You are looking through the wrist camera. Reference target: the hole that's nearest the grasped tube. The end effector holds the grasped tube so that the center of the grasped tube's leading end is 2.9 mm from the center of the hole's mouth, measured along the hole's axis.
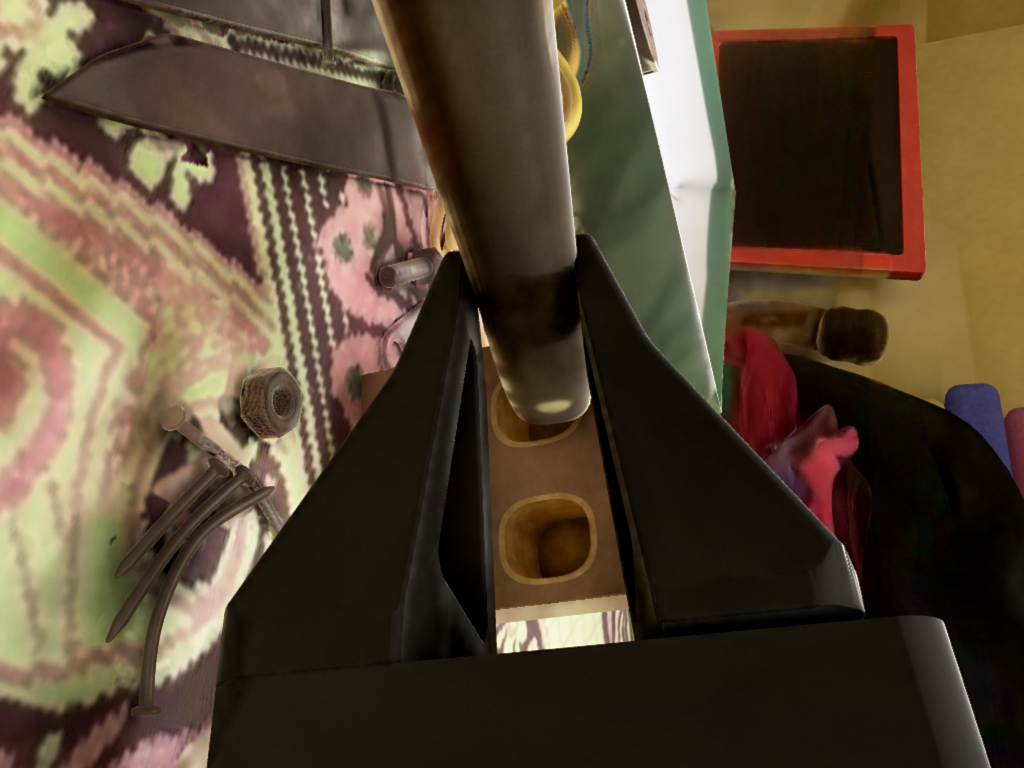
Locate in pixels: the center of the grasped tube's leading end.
(551, 394)
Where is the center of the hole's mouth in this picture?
(535, 405)
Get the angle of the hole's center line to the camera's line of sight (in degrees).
27
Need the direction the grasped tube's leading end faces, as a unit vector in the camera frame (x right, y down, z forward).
[0.12, 0.35, 0.93]
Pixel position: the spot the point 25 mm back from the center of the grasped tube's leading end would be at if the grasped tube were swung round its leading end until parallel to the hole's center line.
(510, 356)
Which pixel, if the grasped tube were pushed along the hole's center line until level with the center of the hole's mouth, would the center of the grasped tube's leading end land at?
(555, 397)
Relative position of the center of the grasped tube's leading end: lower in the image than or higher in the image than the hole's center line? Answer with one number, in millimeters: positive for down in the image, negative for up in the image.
-1.2
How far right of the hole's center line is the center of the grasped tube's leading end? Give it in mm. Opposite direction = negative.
4.9
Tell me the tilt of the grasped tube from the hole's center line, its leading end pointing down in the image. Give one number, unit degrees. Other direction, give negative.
0
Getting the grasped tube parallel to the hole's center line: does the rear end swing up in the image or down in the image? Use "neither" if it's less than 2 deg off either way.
neither
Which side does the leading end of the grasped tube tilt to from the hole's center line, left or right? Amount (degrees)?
15 deg left
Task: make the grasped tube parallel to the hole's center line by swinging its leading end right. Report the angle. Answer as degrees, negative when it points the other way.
15
